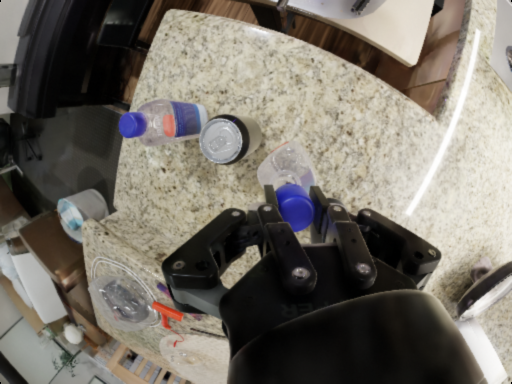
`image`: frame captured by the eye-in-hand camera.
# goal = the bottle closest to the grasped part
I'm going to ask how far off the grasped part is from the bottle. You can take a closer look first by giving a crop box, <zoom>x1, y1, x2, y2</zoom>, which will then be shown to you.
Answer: <zoom>230, 140, 330, 240</zoom>
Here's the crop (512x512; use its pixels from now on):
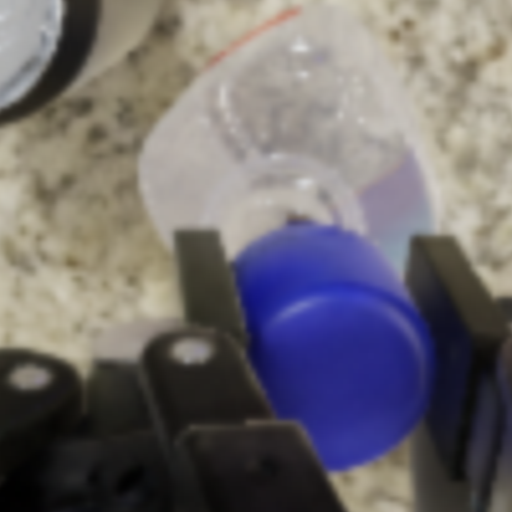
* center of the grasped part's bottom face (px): (306, 315)
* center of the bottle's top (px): (276, 264)
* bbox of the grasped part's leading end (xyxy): [207, 221, 403, 402]
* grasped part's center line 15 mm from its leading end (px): (324, 361)
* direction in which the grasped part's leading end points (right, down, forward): [-0.03, -0.39, 0.92]
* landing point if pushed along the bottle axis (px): (313, 251)
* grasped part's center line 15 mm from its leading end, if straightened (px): (302, 352)
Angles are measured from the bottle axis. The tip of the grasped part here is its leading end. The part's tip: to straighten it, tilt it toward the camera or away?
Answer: Away, by 4°.
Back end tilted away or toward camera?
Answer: away
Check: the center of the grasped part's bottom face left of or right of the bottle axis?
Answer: right
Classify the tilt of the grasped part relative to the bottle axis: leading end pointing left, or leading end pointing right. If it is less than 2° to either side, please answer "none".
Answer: left
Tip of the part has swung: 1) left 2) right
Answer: 1
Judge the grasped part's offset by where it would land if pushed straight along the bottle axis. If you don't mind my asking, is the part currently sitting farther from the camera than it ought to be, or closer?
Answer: closer
